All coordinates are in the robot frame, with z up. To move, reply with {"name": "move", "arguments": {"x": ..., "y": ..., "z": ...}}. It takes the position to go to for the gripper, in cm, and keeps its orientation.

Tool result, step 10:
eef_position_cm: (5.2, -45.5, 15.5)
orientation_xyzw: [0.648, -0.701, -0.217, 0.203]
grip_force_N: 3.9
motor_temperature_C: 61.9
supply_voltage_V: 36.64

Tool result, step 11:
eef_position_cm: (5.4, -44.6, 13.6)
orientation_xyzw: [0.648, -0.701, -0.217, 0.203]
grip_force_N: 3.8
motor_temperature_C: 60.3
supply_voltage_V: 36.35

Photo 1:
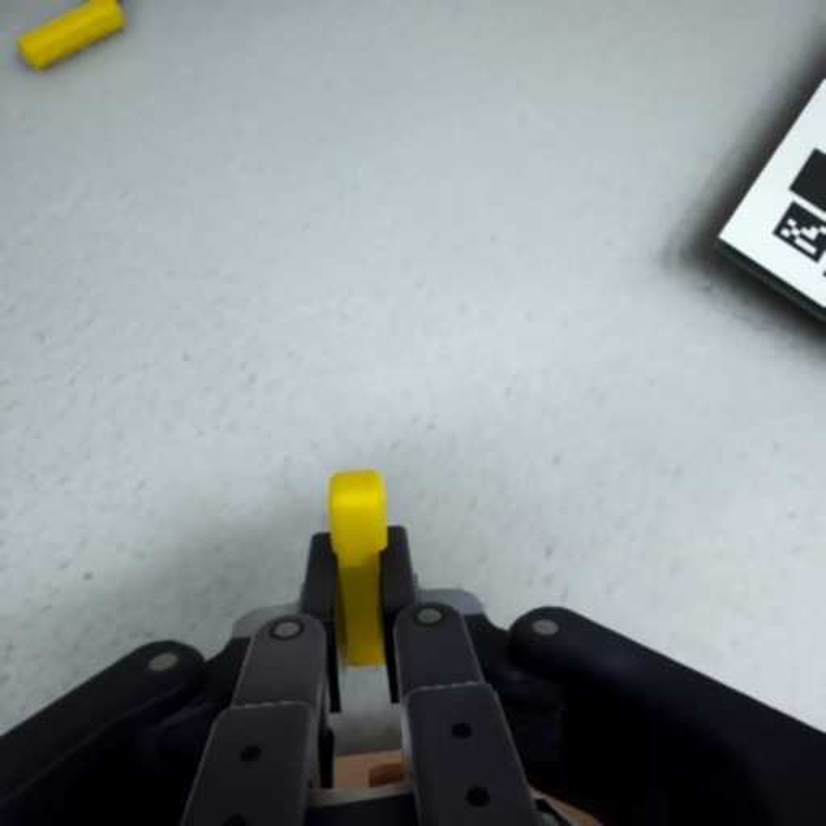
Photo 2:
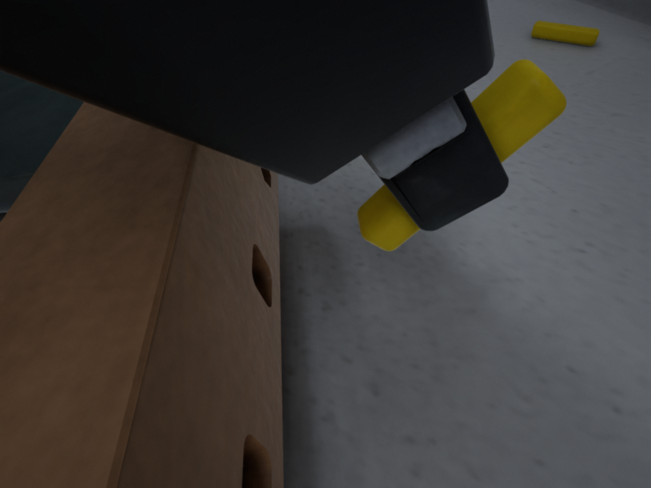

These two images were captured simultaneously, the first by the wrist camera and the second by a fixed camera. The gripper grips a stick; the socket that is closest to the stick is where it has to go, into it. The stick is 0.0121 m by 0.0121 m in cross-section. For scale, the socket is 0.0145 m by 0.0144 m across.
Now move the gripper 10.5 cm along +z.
{"name": "move", "arguments": {"x": 5.4, "y": -44.6, "z": 24.1}}
